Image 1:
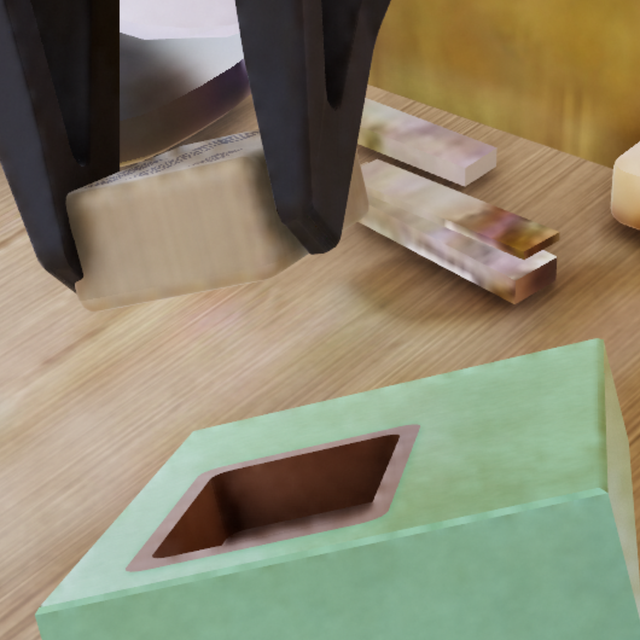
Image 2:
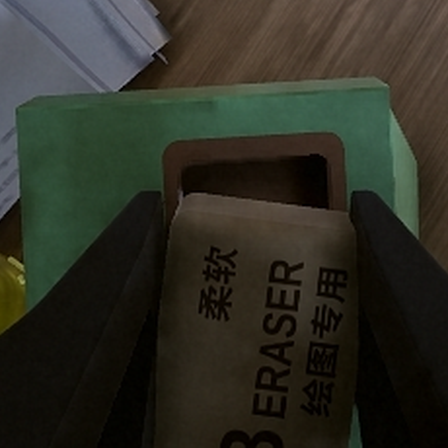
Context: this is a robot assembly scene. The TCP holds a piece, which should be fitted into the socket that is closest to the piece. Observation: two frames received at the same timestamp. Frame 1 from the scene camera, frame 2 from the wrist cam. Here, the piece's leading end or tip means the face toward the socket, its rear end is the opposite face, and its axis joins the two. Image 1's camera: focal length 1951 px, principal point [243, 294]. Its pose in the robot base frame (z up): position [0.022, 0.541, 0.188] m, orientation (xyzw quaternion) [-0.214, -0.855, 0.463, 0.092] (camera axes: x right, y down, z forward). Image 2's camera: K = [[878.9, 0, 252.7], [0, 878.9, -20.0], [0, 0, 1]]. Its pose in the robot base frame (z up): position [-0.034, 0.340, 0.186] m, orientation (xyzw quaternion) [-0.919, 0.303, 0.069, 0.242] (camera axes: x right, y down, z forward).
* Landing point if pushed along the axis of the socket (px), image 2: [250, 274]
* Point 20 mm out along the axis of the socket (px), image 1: [240, 334]
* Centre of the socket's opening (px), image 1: [283, 492]
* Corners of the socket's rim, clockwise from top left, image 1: [213, 474], [401, 431], [367, 513], [147, 561]
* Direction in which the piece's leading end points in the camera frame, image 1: [0.24, 0.96, 0.15]
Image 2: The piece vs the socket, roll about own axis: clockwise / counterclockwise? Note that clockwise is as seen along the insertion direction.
Clockwise
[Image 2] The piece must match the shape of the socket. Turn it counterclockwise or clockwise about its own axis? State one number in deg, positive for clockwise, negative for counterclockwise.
-10.5
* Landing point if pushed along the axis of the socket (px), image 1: [295, 490]
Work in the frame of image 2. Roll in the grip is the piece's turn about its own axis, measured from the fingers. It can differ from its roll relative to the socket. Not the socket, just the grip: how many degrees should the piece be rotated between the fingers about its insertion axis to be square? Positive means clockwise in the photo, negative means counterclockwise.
-7.6°
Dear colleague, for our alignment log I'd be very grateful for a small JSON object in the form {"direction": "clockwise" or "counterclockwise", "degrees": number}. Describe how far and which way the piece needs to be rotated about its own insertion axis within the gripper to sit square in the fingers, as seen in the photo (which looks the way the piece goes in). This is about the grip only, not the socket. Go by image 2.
{"direction": "counterclockwise", "degrees": 7.6}
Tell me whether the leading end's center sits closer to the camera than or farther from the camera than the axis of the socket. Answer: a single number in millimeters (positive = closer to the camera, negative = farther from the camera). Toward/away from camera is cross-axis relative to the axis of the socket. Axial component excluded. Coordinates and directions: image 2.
1
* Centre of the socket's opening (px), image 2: [260, 276]
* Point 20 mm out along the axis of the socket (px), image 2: [264, 322]
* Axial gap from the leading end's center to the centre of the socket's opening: 29 mm
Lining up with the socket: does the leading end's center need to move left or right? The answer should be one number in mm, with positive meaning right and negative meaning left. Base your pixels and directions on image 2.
2
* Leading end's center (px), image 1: [234, 263]
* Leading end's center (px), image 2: [254, 343]
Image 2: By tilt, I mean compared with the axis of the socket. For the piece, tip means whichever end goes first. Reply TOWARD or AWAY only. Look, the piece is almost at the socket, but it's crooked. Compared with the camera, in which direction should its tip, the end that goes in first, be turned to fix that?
TOWARD
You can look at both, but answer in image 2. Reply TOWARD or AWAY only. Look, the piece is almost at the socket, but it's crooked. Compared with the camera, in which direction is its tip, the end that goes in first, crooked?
AWAY
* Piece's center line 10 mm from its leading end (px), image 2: [253, 373]
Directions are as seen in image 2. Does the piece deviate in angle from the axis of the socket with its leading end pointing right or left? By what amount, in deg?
Right, 1.5°
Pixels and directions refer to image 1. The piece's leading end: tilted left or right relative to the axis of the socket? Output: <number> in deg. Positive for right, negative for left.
-1.1
